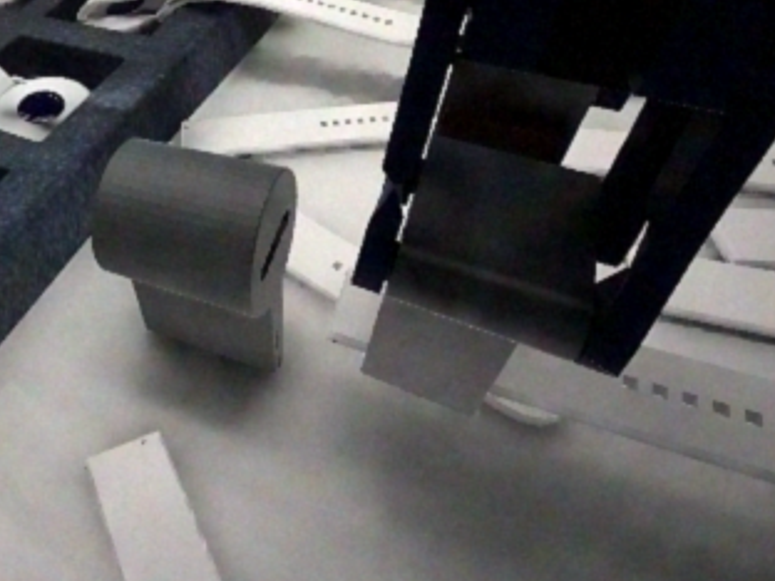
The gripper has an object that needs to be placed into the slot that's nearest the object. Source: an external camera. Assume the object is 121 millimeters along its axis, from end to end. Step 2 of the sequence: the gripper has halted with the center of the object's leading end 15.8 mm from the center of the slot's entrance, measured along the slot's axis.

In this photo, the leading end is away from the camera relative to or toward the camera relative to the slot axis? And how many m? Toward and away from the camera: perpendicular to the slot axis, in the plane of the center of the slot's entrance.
Hard to tell from this view: probably between 0.0010 m toward and 0.0110 m away. A closer look or another angle would help.
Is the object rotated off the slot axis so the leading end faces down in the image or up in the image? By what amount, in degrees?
Up, 1°
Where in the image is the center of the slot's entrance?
[275, 242]
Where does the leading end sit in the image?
[337, 301]
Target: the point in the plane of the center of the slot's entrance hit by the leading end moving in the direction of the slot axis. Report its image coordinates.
[271, 282]
